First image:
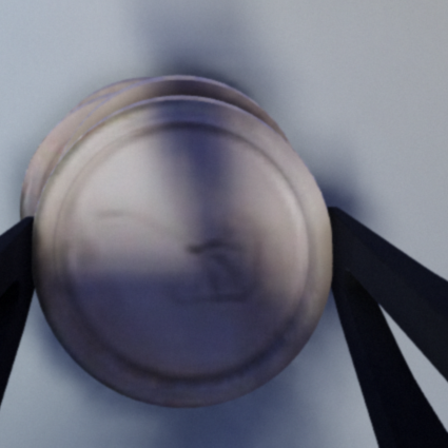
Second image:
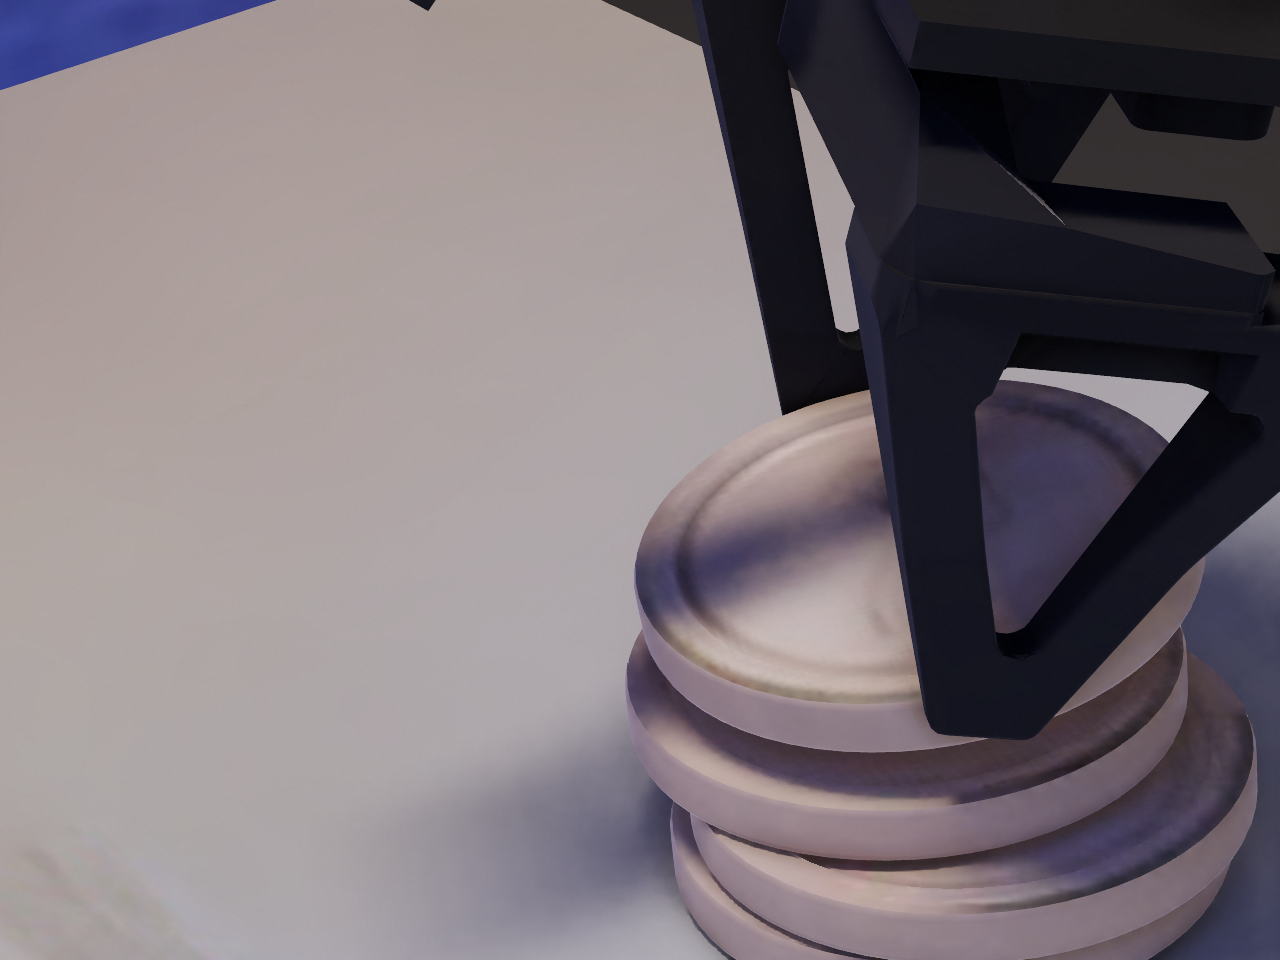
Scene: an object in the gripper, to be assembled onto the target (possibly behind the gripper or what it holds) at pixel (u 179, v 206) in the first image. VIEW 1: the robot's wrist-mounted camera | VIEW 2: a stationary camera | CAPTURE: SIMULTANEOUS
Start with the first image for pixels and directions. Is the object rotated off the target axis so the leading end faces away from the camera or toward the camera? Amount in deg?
5.3° away
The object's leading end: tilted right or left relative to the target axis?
right
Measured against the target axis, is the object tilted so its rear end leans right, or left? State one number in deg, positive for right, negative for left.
-3.0
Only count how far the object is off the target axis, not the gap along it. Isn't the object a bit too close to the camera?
No
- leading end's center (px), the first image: x=181, y=236
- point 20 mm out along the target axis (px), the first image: x=181, y=243
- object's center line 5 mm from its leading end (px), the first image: x=181, y=245
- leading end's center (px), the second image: x=921, y=581
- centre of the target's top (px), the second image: x=902, y=651
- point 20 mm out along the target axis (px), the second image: x=893, y=528
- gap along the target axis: 11 mm
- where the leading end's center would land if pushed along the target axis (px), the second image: x=926, y=646
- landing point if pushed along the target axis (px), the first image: x=180, y=217
